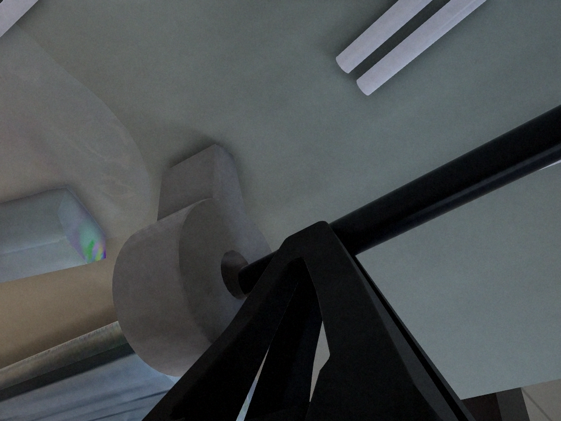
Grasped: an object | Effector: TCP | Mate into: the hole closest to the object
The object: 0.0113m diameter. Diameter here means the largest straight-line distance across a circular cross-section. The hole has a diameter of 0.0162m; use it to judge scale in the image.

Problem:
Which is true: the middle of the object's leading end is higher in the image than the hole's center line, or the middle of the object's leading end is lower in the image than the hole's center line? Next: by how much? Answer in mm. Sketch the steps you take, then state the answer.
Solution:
Leading end at (250, 284), hole at (237, 274)
Gap along the axis ≈ 3.0 mm
Pushed straight in, it lands at (242, 286)
Its miss has a component of 13.0 px toward the bottom of the picture
Scale that way ≈ 3.19 px/mm
Offset = 13.0 / 3.19 = 4.1 mm
Final answer: 4.1 mm lower
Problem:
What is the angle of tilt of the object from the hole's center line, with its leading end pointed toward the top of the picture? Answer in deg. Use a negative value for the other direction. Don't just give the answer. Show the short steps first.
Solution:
Leading end at (250, 284)
50 mm back along its center line: (394, 213)
If it were straight, that would be at (401, 232)
The difference has a component of 20.2 px toward the top of the picture
At about 3.81 px/mm, that's 20.2 / 3.81 = 5.3 mm
Its rear end leans asin(5.3 / 50) = 6° that way, so its leading end points toward the bottom of the picture
Final answer: -6
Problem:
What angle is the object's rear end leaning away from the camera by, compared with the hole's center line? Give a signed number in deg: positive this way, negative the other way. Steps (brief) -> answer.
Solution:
If it were straight, the object would be seen about 56° from end-on
It's seen about 58° from end-on
Its rear end leans 58 - 56 = 2° further from the camera, so its leading end points nearer to the camera
Final answer: +2
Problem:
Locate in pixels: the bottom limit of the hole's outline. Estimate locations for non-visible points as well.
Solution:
(246, 299)
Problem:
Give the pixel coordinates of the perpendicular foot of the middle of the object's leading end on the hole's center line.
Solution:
(245, 272)
